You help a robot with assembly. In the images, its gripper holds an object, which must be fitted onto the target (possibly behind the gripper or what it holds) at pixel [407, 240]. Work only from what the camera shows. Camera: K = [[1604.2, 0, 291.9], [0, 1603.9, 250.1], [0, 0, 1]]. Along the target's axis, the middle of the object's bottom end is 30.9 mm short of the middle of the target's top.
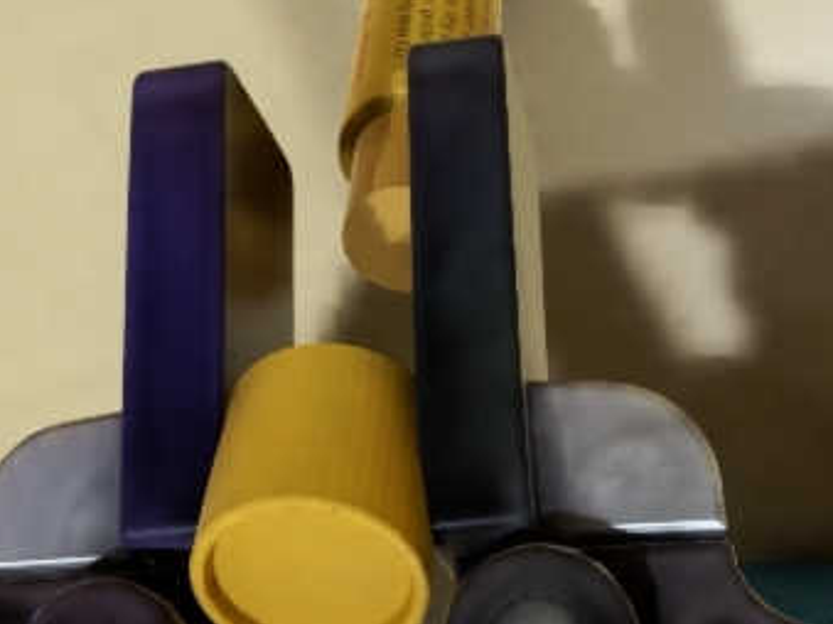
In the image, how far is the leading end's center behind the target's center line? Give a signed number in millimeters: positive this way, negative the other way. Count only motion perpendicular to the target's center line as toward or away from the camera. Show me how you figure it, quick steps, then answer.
Leading end at [334, 424], target at [407, 240]
Gap along the axis ≈ 30.9 mm
Pushed straight on, it lands at [370, 174]
Its miss has a component of 60.5 px toward the viewer
Scale that way ≈ 9.34 px/mm
Offset = 60.5 / 9.34 = 6.5 mm
=> -6.5
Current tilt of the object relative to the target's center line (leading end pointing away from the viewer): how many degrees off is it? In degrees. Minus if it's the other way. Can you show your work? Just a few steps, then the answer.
Leading end at [334, 424]
10 mm back along its center line: [318, 527]
If it were straight, that would be at [319, 529]
The difference has a component of 2.0 px toward the viewer
At about 10.47 px/mm, that's 2.0 / 10.47 = 0.2 mm
Its rear end leans asin(0.2 / 10) = 1° that way, so its leading end points away from the viewer
=> 1
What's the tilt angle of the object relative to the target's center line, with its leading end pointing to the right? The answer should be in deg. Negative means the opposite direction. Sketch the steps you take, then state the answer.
Leading end at [334, 424]
10 mm back along its center line: [318, 527]
If it were straight, that would be at [319, 529]
The difference has a component of 1.7 px to the left
At about 15.3 px/mm, that's 1.7 / 15.3 = 0.1 mm
Its rear end leans asin(0.1 / 10) = 1° that way, so its leading end points to the right
=> 1
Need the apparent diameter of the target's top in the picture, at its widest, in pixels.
132
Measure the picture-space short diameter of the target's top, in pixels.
104
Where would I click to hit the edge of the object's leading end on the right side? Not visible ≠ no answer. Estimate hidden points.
[443, 439]
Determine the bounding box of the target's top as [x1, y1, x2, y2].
[342, 186, 473, 291]
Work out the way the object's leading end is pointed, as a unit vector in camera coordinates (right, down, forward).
[0.13, -0.59, 0.80]
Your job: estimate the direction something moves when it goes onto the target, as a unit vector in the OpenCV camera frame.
[0.12, -0.60, 0.79]
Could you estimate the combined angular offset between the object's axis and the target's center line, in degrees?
1
